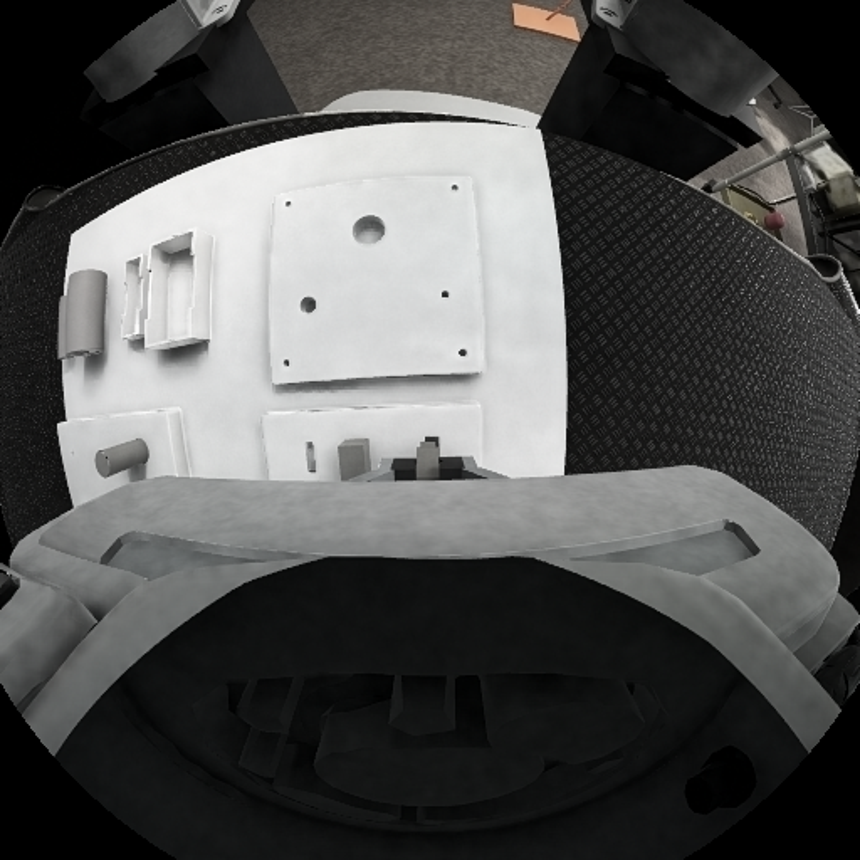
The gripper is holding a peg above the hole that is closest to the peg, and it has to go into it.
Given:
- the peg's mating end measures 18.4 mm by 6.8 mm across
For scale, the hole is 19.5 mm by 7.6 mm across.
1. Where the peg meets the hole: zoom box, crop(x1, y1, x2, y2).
crop(330, 370, 500, 540)
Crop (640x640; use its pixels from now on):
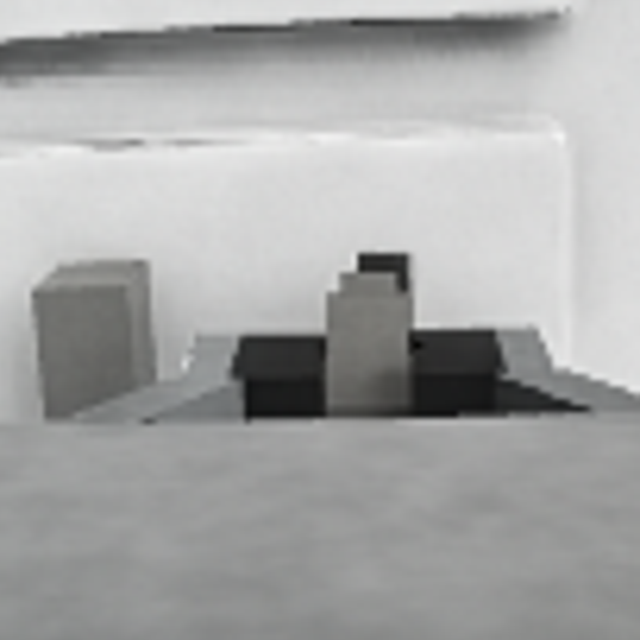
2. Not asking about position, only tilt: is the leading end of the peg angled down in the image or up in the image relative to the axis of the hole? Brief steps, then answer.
Leading end at (368, 341)
10 mm back along its center line: (368, 379)
If it were straight, that would be at (369, 364)
The difference has a component of 15.1 px down in the image
At about 8.32 px/mm, that's 15.1 / 8.32 = 1.8 mm
Its back end leans asin(1.8 / 10) = 10° that way, so its leading end points up in the image
Final answer: Up
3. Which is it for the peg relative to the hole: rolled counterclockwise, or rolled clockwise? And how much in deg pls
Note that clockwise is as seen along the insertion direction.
Clockwise, 3 degrees
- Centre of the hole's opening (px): (385, 323)
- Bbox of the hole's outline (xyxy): [354, 251, 415, 393]
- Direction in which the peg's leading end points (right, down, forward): [-0.01, -0.35, 0.94]
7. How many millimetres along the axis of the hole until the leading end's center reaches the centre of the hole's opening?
Hard to tell when looking along the axis: about 2 to 21 mm. A side view would settle it.
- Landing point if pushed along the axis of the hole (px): (367, 310)
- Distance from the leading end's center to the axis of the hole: 3.0 mm
